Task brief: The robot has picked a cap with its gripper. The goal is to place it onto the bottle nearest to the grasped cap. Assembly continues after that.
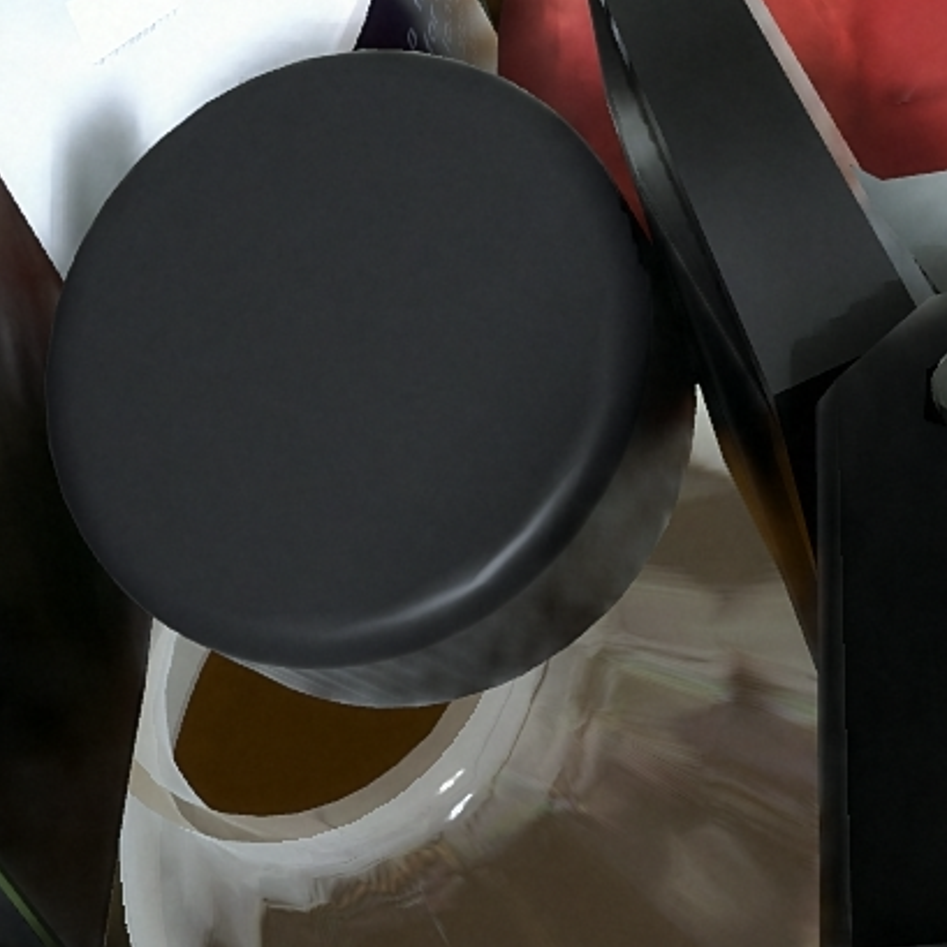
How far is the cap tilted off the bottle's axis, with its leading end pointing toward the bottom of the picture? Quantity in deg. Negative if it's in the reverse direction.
-7
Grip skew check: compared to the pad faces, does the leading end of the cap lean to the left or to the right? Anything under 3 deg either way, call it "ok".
ok
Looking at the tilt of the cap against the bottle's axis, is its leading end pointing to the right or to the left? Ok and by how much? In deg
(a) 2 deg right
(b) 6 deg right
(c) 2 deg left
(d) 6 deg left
c
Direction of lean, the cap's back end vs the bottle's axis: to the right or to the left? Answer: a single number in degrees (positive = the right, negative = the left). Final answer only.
2
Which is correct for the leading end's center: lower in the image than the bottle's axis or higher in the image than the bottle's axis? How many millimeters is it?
6.4 mm higher
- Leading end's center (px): [409, 415]
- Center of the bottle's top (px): [281, 601]
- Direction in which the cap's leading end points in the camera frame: [0.30, 0.27, 0.92]
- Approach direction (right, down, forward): [0.34, 0.38, 0.86]
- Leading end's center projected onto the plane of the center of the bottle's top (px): [453, 470]
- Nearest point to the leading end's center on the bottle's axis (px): [226, 555]
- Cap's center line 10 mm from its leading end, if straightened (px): [343, 333]
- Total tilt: 8 deg
